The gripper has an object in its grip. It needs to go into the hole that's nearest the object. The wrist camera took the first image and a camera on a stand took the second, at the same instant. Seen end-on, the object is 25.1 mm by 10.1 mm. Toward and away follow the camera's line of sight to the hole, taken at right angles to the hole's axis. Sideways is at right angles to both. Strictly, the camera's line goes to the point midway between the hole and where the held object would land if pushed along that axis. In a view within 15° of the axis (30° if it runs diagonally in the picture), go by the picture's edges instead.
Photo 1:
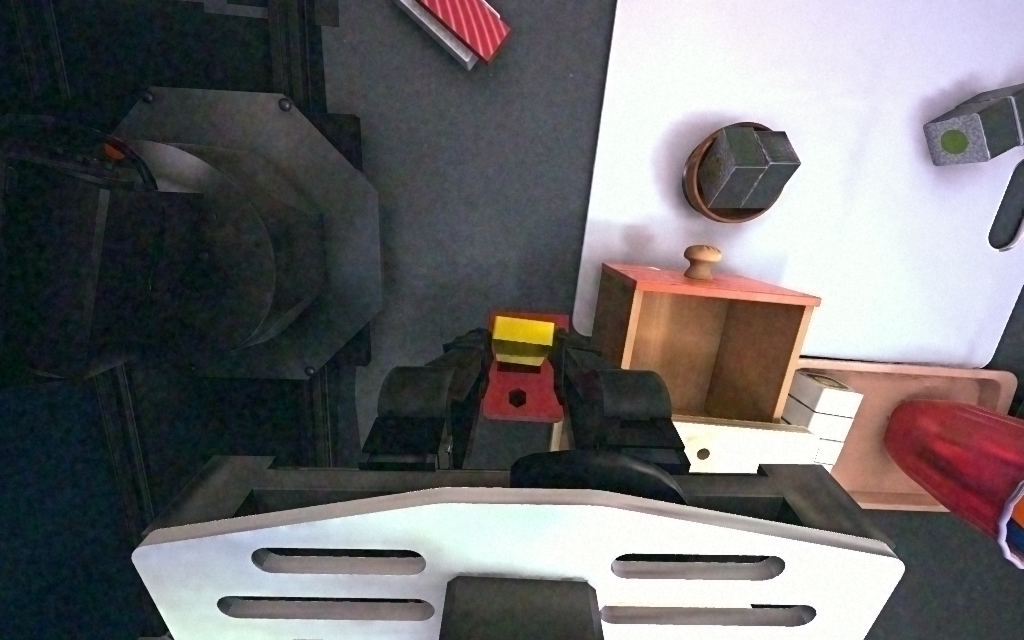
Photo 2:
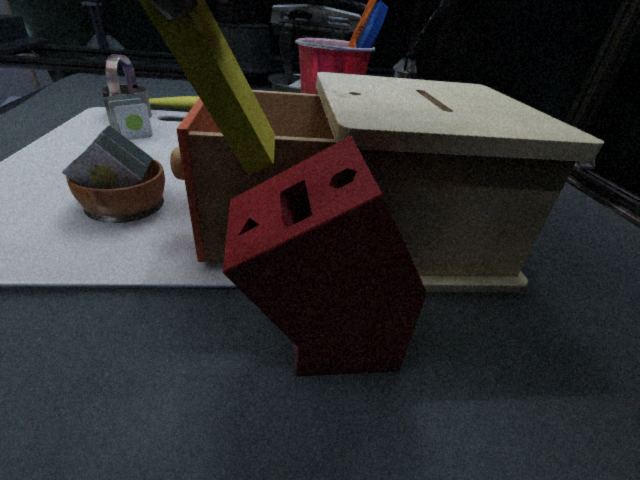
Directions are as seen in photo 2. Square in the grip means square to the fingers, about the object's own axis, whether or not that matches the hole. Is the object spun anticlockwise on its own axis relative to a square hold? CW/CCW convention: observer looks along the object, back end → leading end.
No
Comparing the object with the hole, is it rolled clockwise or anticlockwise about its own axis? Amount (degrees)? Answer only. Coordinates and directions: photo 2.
4 degrees clockwise
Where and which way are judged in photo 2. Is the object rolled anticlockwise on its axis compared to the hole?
No
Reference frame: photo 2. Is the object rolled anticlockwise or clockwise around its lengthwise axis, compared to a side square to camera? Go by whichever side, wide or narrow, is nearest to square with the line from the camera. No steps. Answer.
Clockwise
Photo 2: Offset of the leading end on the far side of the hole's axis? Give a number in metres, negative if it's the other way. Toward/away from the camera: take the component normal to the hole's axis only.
-0.0003
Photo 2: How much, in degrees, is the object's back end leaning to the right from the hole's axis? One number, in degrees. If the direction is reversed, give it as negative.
4
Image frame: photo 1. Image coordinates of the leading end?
[519, 355]
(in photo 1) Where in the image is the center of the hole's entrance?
[519, 362]
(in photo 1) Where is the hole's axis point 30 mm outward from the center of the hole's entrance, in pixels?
[519, 352]
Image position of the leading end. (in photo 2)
[263, 154]
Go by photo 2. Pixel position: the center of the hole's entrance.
[294, 202]
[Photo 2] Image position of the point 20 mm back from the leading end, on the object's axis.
[234, 103]
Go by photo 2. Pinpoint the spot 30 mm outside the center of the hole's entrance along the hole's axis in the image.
[253, 141]
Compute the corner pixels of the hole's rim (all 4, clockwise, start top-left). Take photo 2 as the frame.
[279, 192], [304, 179], [312, 215], [283, 229]
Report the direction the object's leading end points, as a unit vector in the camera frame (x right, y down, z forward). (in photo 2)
[0.38, 0.69, 0.61]
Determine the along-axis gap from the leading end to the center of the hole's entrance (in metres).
0.0243
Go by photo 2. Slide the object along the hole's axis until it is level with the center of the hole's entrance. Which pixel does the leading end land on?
[295, 202]
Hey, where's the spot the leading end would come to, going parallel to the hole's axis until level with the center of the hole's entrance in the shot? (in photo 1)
[518, 363]
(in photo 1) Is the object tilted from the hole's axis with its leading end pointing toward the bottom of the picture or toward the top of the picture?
Up
